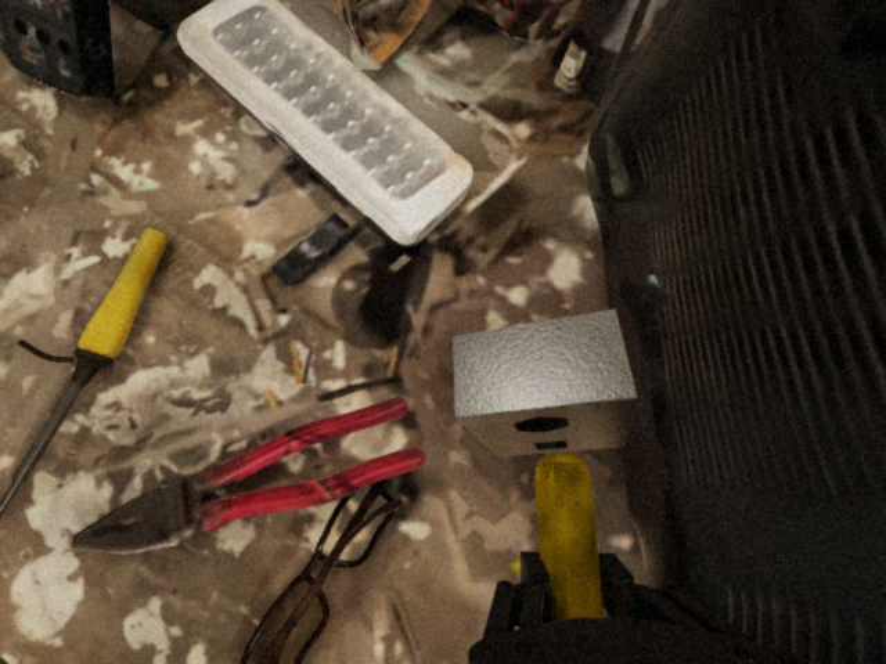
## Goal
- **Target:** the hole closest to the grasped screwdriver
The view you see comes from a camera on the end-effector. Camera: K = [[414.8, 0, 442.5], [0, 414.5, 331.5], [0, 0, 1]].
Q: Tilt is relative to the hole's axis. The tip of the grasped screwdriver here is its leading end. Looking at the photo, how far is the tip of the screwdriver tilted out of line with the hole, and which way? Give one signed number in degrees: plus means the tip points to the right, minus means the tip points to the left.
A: 5.0°

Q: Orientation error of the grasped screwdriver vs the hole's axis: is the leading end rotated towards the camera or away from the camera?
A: Towards

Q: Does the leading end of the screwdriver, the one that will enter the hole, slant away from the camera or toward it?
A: toward

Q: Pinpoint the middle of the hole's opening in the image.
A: (541, 425)

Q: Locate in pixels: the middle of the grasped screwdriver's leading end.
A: (561, 453)

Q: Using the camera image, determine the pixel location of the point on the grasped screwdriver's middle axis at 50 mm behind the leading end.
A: (568, 577)

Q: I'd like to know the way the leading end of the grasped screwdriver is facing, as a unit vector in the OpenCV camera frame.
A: [0.02, -0.95, 0.30]

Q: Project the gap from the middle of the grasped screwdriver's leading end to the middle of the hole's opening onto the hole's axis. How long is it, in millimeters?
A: 14 mm

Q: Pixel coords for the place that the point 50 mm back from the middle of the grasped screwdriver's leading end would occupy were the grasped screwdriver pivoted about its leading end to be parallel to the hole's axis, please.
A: (580, 580)

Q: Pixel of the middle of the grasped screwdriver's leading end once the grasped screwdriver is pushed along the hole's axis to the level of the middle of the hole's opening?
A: (557, 423)
